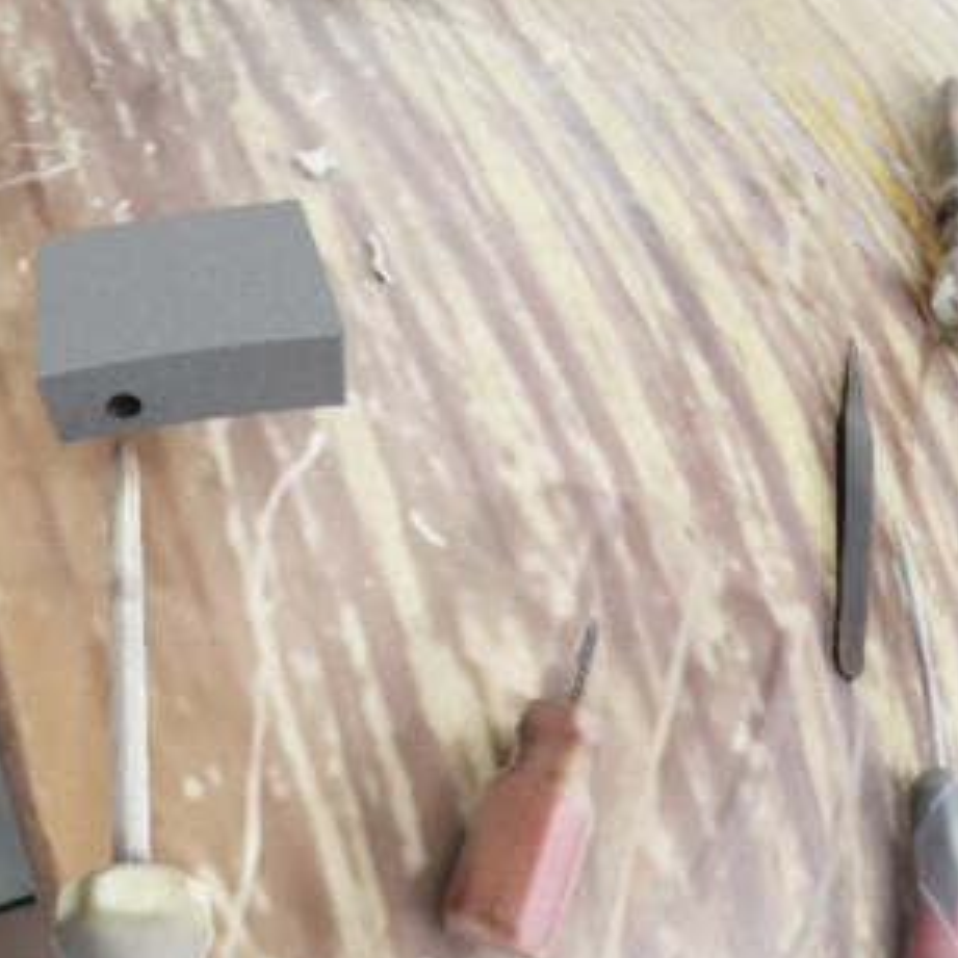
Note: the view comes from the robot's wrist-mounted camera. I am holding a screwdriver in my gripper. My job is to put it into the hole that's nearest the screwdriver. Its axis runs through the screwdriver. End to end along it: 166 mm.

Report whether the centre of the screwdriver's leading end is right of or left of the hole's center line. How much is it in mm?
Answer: left, 0.7 mm
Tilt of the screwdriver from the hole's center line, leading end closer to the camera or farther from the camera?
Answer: closer
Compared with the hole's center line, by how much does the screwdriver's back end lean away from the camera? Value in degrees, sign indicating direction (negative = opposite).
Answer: 4.0
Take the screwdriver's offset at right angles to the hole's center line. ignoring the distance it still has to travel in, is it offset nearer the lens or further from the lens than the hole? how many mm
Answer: further from the lens, 1.6 mm
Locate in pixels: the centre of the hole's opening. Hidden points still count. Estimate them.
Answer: [123, 406]
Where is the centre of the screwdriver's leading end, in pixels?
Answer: [121, 442]
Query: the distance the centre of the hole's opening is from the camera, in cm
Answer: 15.2 cm
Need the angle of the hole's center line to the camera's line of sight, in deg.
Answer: 42.1°
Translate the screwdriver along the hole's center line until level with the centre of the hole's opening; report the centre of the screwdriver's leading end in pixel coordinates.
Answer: [119, 414]
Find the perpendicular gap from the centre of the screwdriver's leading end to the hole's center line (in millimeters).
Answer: 1.8 mm
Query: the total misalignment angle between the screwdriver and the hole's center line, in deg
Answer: 4.4°
